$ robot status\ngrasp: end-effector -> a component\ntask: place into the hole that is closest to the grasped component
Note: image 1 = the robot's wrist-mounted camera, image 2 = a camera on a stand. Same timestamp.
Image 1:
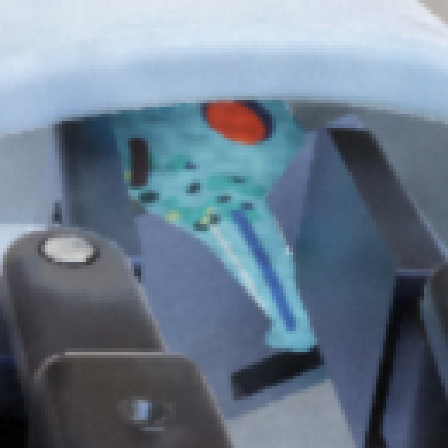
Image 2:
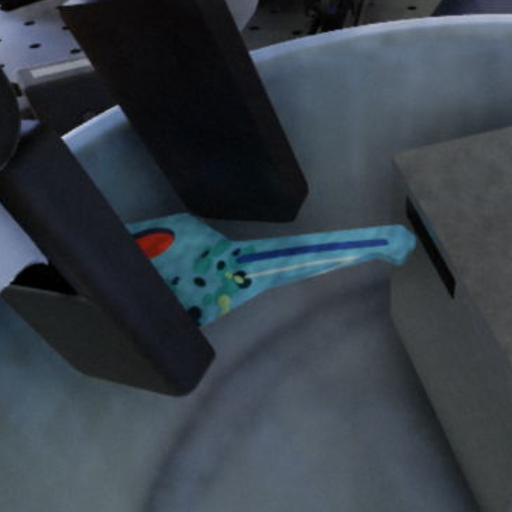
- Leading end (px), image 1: (307, 346)
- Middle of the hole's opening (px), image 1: (297, 360)
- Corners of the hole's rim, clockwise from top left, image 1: (229, 374), (362, 317), (370, 345), (233, 402)
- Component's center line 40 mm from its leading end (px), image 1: (192, 146)
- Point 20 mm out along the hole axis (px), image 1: (226, 271)
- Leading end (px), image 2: (415, 238)
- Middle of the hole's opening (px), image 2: (428, 245)
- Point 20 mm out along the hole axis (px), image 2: (311, 278)
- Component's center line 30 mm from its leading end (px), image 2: (229, 268)
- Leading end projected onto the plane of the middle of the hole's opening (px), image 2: (423, 236)
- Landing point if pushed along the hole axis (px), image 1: (312, 352)

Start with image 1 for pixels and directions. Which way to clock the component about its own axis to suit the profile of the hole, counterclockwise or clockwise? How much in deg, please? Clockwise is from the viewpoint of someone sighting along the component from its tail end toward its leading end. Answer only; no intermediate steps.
Counterclockwise, 1 degree

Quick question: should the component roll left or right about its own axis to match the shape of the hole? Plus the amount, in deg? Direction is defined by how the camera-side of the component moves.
Right, 1 degree

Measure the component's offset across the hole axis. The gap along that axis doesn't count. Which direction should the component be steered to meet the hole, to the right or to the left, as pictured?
It should be steered to the left.

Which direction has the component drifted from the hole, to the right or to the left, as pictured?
It has drifted to the right.

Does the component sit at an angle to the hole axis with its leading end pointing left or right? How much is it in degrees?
Left, 6 degrees

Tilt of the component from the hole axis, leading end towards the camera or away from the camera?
Away

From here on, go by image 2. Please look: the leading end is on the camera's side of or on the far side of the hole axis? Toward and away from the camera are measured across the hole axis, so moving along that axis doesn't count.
Far side

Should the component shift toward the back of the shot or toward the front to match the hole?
Toward the front
